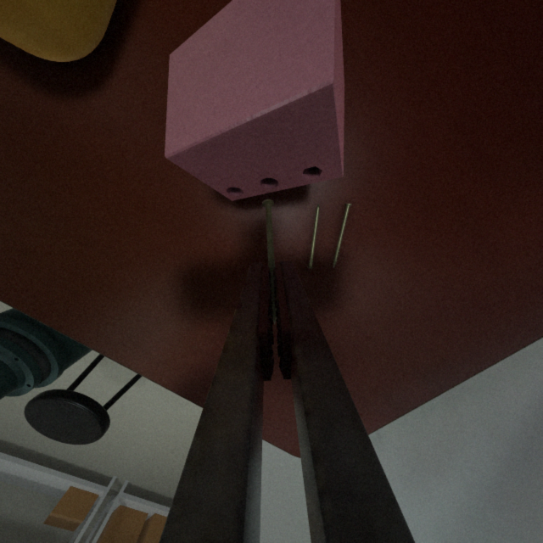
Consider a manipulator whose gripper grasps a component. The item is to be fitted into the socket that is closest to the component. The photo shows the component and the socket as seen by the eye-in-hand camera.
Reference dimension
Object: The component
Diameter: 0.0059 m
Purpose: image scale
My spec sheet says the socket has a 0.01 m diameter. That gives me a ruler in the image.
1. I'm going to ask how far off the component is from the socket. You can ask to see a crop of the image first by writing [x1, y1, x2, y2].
[230, 140, 340, 250]
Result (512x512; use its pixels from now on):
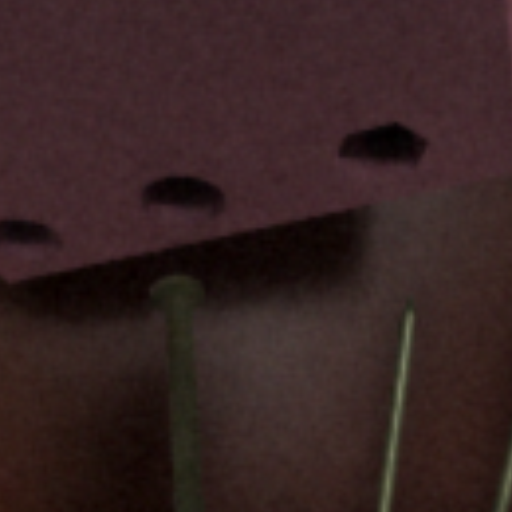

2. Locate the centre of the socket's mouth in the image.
(182, 202)

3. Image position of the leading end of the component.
(177, 291)

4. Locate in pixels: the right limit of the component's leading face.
(204, 290)

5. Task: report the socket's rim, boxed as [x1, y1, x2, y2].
[138, 176, 226, 224]

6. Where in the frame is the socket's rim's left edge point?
(138, 200)

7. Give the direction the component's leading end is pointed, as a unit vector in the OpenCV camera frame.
[-0.05, -0.98, 0.20]

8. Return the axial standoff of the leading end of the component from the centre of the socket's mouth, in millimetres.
12.3

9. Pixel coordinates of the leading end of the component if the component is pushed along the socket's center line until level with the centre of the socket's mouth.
(180, 181)

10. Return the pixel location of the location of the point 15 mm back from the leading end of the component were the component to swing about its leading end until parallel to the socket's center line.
(174, 426)

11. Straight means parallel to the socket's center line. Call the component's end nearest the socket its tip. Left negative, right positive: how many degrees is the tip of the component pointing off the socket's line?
-4°

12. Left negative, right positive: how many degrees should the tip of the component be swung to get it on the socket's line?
4°

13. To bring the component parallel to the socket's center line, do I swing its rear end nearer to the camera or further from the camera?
Further

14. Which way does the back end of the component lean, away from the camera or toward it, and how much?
Toward the camera, 10 degrees.

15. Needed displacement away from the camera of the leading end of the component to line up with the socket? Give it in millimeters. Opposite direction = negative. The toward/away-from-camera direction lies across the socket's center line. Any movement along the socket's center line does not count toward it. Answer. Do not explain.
4.0
